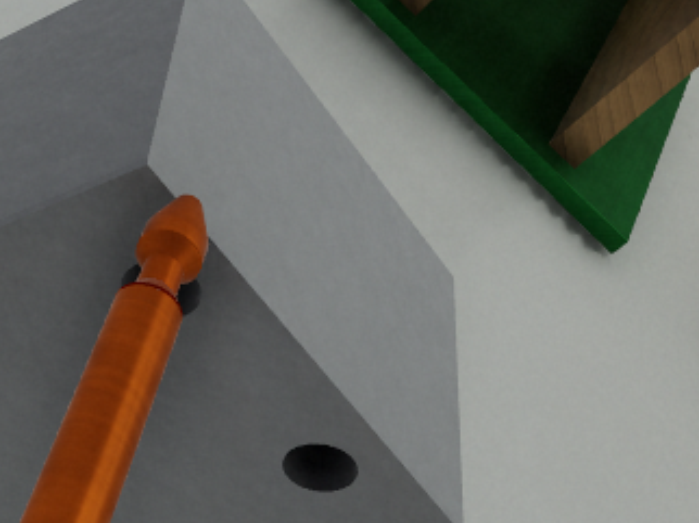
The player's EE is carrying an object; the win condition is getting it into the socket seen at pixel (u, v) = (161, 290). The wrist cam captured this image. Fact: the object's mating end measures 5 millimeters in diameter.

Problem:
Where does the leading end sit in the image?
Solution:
[189, 203]
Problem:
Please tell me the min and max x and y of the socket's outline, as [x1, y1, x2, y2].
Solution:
[120, 261, 201, 318]
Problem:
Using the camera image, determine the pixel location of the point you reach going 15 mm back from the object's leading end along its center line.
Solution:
[134, 345]
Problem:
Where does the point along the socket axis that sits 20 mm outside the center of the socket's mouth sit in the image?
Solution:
[118, 505]
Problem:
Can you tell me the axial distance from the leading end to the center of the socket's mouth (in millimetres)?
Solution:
1.6
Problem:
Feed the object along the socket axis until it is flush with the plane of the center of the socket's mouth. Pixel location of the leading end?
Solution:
[192, 188]
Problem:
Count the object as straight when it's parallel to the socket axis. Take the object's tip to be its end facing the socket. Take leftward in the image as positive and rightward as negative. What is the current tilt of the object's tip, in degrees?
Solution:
-7.3°
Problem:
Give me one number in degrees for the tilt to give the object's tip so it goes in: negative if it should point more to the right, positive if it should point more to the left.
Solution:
+7.3°
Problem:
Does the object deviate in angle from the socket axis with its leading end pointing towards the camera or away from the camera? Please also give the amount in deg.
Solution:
2.6° away
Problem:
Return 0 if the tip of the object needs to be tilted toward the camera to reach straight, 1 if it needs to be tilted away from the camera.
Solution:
0
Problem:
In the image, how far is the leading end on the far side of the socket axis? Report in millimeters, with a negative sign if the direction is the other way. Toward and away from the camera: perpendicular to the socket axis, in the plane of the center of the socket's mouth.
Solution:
-12.1
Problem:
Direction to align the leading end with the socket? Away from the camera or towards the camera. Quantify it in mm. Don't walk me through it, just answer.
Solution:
12.1 mm away
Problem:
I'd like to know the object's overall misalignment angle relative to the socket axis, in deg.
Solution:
7.8
